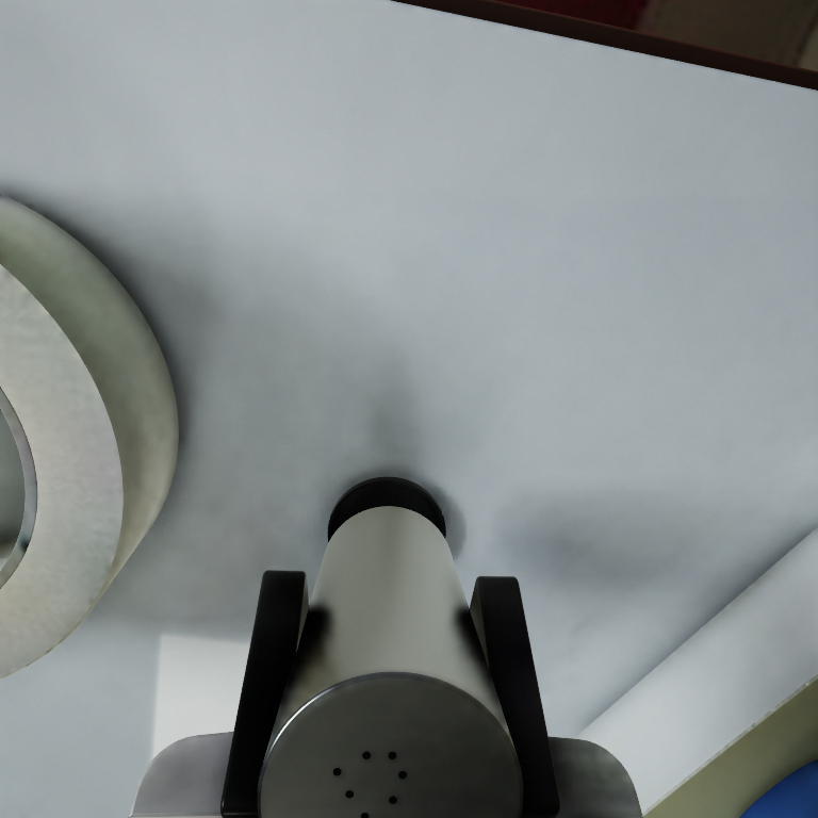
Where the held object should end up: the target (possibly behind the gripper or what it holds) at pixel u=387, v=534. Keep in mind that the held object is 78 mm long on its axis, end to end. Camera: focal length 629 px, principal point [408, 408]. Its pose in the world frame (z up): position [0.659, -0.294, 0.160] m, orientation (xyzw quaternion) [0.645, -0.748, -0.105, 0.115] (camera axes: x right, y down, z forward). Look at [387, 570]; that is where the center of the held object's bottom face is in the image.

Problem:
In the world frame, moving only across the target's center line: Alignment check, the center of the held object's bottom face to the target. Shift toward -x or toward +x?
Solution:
-x

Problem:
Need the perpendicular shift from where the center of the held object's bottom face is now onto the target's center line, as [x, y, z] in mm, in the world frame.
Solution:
[-2.9, 0.5, 0.0]

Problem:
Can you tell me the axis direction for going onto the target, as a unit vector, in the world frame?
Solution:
[0.00, 0.00, -1.00]

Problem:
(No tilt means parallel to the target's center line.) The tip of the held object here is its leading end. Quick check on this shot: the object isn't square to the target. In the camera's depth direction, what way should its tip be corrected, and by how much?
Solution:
Toward the camera, 12.3°

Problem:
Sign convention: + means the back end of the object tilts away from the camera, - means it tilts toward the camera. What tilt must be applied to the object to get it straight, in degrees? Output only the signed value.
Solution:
+12.3

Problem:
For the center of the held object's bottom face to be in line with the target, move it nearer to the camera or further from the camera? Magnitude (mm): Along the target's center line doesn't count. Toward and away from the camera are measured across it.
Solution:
3 mm further

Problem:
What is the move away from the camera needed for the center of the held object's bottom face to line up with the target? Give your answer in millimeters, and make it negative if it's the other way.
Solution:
3
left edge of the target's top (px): [327, 535]
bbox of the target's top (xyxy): [327, 480, 445, 585]
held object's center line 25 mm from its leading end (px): [388, 614]
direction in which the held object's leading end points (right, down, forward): [-0.04, -0.10, 0.99]
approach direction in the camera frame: [-0.04, -0.31, 0.95]
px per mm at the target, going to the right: 3.6
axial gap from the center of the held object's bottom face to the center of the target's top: 23 mm
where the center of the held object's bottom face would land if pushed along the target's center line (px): [387, 525]
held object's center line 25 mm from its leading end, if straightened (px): [388, 638]
